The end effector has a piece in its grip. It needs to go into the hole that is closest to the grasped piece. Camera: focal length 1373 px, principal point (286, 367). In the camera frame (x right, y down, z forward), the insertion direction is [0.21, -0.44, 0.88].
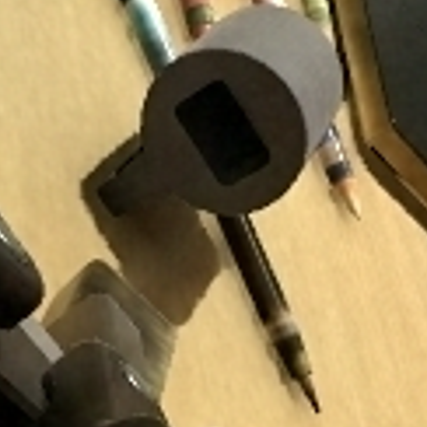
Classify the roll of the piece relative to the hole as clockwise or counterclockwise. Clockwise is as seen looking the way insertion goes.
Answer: counterclockwise

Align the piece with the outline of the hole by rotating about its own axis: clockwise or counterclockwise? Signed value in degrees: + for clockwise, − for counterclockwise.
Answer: 11
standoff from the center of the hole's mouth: 80 mm
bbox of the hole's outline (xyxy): [170, 76, 274, 190]

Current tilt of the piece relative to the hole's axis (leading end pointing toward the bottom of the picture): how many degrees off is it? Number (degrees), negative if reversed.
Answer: 3
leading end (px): (116, 314)

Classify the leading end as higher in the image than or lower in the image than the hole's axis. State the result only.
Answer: lower

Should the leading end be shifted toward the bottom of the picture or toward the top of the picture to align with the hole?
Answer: up
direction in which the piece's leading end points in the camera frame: [0.03, -0.39, 0.92]

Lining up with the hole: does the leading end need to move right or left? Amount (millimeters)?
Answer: left, 3 mm
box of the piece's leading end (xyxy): [50, 251, 183, 375]
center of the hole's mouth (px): (222, 134)
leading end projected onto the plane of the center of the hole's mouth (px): (237, 160)
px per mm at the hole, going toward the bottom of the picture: 4.7
